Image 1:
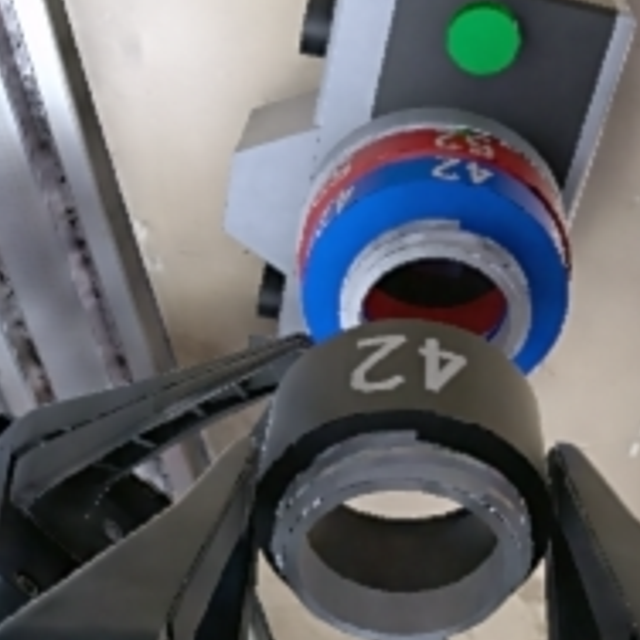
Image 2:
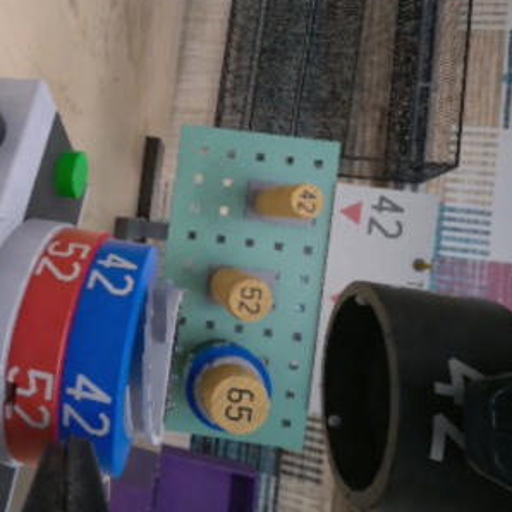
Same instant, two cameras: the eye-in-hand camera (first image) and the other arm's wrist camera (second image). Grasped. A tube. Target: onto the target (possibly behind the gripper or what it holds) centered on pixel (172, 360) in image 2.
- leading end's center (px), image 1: [405, 431]
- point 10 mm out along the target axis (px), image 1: [434, 349]
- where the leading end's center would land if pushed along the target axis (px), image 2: [173, 349]

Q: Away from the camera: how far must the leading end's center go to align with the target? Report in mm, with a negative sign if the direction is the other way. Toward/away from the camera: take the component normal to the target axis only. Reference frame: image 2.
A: +5.3

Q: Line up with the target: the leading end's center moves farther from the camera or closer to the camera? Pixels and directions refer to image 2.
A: farther
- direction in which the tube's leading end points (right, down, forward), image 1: [0.01, -0.65, 0.76]
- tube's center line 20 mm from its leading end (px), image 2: [446, 404]

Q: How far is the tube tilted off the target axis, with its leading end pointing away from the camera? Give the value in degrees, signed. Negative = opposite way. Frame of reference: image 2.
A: -0.8

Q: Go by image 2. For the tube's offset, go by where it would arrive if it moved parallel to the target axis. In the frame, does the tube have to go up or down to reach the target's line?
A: It has to go down in the frame.

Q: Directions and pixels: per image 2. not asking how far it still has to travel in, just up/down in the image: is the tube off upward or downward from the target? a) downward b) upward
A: b
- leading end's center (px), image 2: [349, 385]
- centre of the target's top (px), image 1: [434, 323]
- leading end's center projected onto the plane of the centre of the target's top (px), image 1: [411, 310]

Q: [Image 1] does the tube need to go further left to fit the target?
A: no

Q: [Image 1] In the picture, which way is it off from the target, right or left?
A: left
